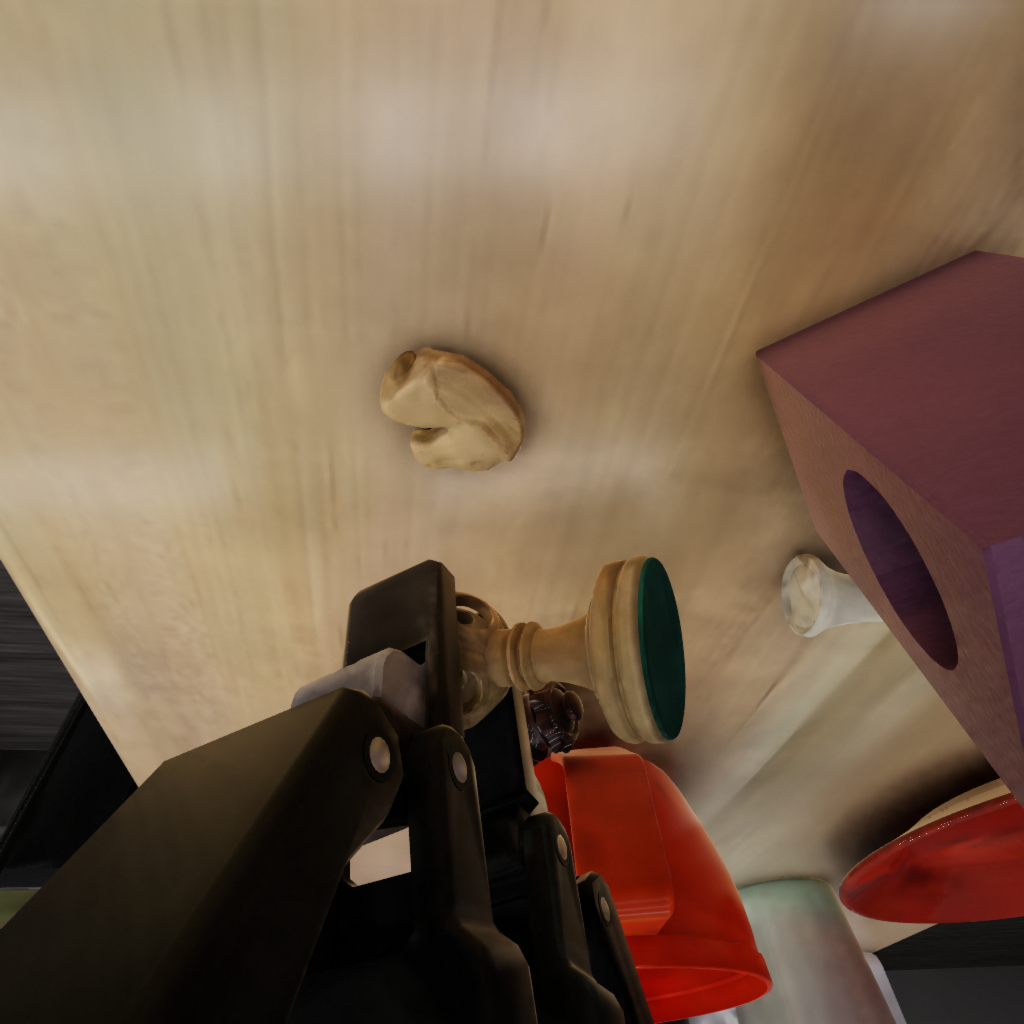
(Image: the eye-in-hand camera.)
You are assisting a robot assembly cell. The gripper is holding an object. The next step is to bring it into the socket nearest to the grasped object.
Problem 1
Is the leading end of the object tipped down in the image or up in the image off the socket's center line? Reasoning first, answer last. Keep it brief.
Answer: Leading end at (666, 645)
30 mm back along its center line: (510, 655)
If it were straight, that would be at (511, 696)
The difference has a component of 40.3 px up in the image
At about 5.49 px/mm, that's 40.3 / 5.49 = 7.3 mm
Its rear end leans asin(7.3 / 30) = 14° that way, so its leading end points down in the image
Answer: down
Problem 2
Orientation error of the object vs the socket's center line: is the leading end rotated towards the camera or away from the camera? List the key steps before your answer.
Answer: If it were straight, the object would be seen about 97° from end-on
It's seen about 103° from end-on
Its rear end leans 103 - 97 = 6° away from the camera, so its leading end points towards the camera
Answer: towards
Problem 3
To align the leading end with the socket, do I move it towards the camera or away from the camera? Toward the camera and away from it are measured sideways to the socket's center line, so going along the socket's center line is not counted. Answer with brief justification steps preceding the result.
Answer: Leading end at (666, 645), socket at (894, 566)
Gap along the axis ≈ 38.4 mm
Pushed straight in, it lands at (907, 564)
Its miss has a component of 12.9 px towards the camera
Scale that way ≈ 1.59 px/mm
Offset = 12.9 / 1.59 = 8.1 mm
Answer: away
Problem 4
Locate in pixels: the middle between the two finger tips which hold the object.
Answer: (439, 619)
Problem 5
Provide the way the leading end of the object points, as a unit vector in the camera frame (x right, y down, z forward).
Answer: [0.89, -0.16, -0.44]
